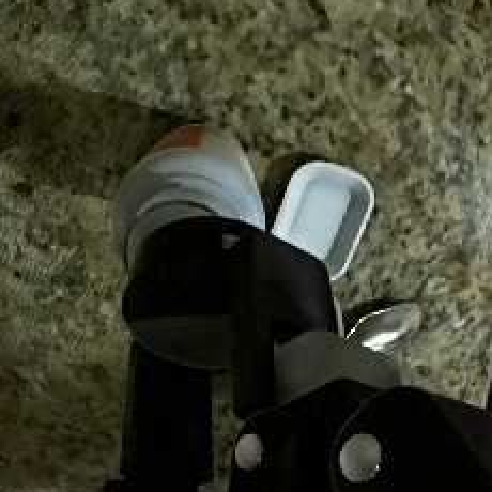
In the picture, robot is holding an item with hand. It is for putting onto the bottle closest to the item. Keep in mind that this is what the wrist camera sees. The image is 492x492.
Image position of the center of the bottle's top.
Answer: (180, 256)
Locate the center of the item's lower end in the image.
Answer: (212, 278)
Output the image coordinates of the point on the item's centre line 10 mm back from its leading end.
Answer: (209, 310)
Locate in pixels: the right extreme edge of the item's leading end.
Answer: (291, 288)
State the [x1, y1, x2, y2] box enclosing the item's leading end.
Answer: [131, 214, 294, 327]
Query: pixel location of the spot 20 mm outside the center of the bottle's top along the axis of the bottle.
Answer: (172, 290)
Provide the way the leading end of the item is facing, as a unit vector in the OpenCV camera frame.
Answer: [0.05, -0.71, 0.71]
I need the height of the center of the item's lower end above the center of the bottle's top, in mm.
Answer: 11.9
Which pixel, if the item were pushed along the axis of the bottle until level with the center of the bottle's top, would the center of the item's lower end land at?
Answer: (213, 259)
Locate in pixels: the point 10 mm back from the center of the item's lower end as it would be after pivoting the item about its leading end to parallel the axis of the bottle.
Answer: (211, 297)
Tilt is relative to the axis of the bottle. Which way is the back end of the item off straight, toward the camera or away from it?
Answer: Away from the camera, by 22°.
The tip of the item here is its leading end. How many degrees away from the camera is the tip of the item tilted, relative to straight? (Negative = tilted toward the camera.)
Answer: -22°
